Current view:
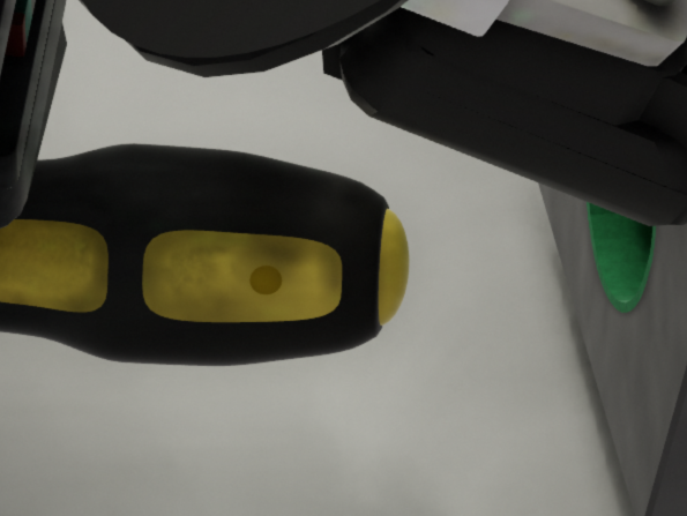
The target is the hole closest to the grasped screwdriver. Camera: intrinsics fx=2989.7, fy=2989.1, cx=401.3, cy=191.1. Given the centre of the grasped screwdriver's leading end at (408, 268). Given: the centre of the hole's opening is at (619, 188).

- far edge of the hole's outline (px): (588, 190)
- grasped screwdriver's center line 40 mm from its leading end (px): (71, 249)
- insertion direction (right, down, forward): [0.98, -0.03, 0.21]
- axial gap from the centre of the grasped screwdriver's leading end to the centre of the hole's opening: 26.4 mm
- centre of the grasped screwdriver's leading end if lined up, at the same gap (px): (403, 195)
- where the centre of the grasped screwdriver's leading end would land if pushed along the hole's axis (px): (625, 260)
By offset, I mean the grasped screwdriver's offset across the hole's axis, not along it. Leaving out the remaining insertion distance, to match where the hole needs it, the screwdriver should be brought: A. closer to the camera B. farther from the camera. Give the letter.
B
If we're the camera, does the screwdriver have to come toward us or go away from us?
away from us
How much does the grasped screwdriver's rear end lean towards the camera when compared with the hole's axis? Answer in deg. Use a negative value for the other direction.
-16
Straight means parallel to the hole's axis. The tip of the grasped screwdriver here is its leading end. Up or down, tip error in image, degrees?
Down 5°
